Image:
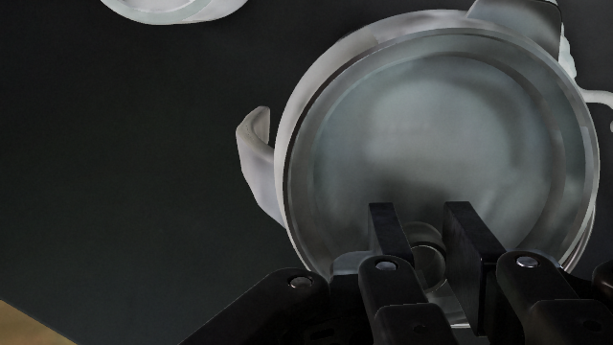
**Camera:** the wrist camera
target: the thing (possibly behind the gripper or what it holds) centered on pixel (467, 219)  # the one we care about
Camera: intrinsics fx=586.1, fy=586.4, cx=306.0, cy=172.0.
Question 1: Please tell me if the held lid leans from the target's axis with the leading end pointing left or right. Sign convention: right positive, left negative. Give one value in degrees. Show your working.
Leading end at [425, 165]
20 mm back along its center line: [440, 187]
If it were straight, that would be at [439, 187]
The difference has a component of 0.9 px right
At about 3.61 px/mm, that's 0.9 / 3.61 = 0.2 mm
Its back end leans asin(0.2 / 20) = 1° that way, so its leading end points left
So: -1
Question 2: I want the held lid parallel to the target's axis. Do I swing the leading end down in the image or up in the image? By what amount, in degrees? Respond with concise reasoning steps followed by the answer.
Leading end at [425, 165]
20 mm back along its center line: [440, 187]
If it were straight, that would be at [439, 187]
The difference has a component of 0.5 px up in the image
At about 3.41 px/mm, that's 0.5 / 3.41 = 0.1 mm
Its back end leans asin(0.1 / 20) = 0° that way
So: 0°
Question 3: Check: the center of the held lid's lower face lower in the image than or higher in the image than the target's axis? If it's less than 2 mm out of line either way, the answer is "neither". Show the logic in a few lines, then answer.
Leading end at [425, 165], target at [467, 219]
Gap along the axis ≈ 4.4 mm
Pushed straight on, it lands at [423, 161]
Its miss has a component of 58.2 px up in the image
Scale that way ≈ 2.93 px/mm
Offset = 58.2 / 2.93 = 19.9 mm
So: higher
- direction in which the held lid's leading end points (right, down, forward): [-0.01, -0.31, 0.95]
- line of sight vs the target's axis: 27°
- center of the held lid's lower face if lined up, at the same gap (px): [471, 225]
